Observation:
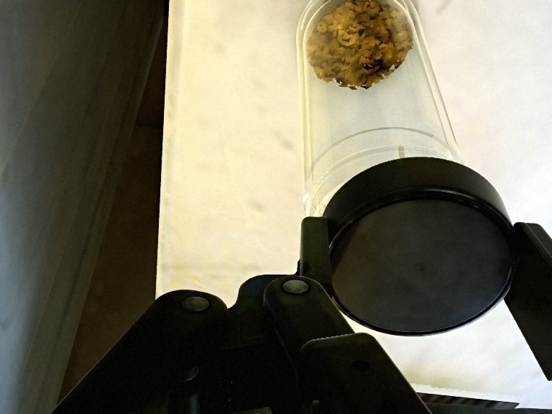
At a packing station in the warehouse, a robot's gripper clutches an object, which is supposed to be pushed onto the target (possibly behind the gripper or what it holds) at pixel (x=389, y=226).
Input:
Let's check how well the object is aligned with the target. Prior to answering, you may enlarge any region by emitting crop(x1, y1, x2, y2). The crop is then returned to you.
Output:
crop(210, 84, 540, 414)
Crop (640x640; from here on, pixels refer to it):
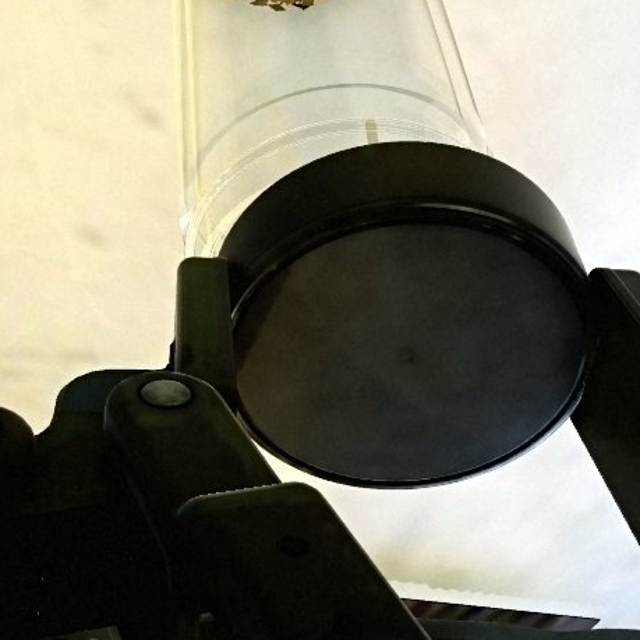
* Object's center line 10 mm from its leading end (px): (400, 340)

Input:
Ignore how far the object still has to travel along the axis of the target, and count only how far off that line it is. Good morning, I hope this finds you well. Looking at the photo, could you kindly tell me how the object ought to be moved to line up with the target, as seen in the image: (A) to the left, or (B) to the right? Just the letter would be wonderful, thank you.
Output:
A

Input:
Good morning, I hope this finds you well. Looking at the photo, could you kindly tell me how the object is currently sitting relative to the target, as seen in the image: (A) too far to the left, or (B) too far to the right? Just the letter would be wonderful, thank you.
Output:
B
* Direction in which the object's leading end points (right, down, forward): [0.05, -0.59, 0.81]
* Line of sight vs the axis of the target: 48°
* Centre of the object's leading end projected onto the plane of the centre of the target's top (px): (387, 268)

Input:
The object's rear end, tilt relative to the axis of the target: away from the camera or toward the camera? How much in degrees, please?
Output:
Toward, 9°

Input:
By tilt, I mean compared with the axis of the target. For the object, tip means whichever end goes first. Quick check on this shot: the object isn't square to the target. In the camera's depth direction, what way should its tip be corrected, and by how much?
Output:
Toward the camera, 9°
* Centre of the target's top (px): (348, 275)
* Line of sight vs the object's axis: 39°
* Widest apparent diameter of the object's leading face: 368 px
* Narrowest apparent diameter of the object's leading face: 279 px
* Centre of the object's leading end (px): (391, 292)
